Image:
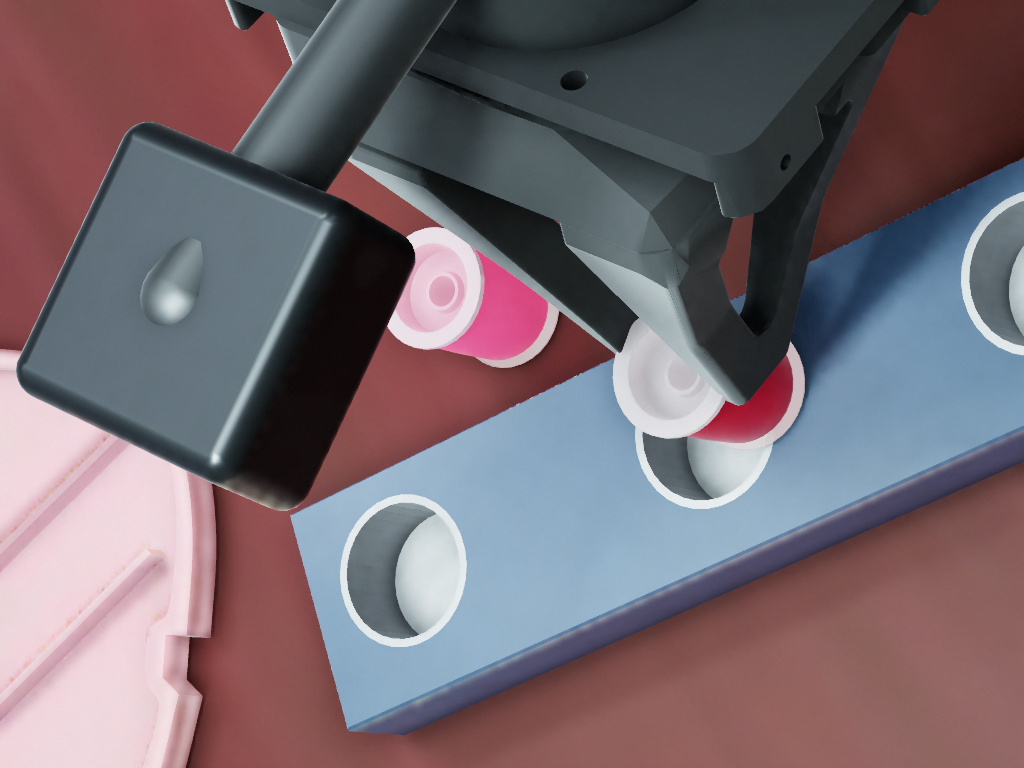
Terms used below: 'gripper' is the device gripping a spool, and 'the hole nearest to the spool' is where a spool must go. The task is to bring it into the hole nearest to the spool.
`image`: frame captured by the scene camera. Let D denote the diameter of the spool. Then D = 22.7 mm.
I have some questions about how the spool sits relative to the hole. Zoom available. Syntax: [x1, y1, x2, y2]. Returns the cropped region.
[590, 220, 930, 560]
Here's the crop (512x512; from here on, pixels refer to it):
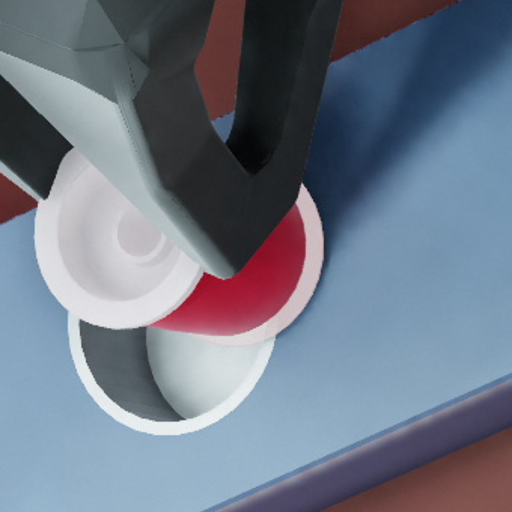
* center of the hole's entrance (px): (172, 314)
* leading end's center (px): (239, 250)
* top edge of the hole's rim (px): (198, 209)
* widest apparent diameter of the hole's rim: 217 px
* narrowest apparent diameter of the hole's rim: 186 px
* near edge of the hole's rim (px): (264, 337)
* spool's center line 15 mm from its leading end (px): (175, 238)
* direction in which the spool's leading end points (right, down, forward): [0.54, 0.09, 0.84]
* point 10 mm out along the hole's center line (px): (129, 304)
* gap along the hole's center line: 1.4 mm
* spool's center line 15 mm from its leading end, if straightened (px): (175, 234)
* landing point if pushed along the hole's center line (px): (245, 252)
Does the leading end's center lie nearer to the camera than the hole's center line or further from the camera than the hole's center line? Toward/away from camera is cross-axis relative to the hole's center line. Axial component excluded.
nearer
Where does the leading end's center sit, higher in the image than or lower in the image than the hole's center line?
higher
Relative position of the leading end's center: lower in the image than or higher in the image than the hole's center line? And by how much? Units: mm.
higher, 9.1 mm
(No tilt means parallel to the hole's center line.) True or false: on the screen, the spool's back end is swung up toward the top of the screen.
False
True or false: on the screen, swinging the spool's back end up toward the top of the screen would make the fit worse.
False
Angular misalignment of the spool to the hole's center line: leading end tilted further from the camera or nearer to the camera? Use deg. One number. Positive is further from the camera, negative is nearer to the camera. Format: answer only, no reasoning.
0.5
